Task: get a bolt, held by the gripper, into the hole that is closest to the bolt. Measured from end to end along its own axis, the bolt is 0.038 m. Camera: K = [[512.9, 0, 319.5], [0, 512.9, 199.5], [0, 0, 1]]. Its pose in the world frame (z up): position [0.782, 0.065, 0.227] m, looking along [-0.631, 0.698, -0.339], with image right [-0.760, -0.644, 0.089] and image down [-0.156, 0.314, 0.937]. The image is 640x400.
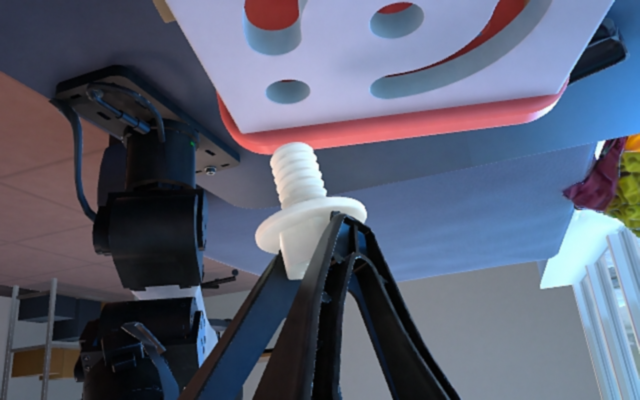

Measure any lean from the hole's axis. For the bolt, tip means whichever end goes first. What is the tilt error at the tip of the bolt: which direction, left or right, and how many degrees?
Left, 9°
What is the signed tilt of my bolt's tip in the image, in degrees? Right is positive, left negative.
-9°
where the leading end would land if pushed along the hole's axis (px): [285, 77]
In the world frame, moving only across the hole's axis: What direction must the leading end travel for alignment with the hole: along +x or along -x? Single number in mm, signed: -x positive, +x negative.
6.0
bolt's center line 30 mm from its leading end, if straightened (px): [298, 244]
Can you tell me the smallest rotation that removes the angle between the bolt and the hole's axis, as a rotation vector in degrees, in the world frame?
[-10, 4, 0]
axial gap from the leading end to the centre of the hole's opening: 26.7 mm
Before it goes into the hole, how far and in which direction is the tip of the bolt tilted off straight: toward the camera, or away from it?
5° away from the camera
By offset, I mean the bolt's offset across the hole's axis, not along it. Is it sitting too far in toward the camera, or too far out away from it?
Too far in toward the camera
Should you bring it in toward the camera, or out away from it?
Out away from it
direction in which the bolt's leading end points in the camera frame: [-0.25, -0.88, 0.41]
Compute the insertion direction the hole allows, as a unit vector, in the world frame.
[0.00, 0.00, -1.00]
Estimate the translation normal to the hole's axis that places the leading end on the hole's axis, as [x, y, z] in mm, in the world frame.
[-6.0, 6.6, 0.0]
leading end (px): [291, 151]
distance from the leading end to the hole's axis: 8.9 mm
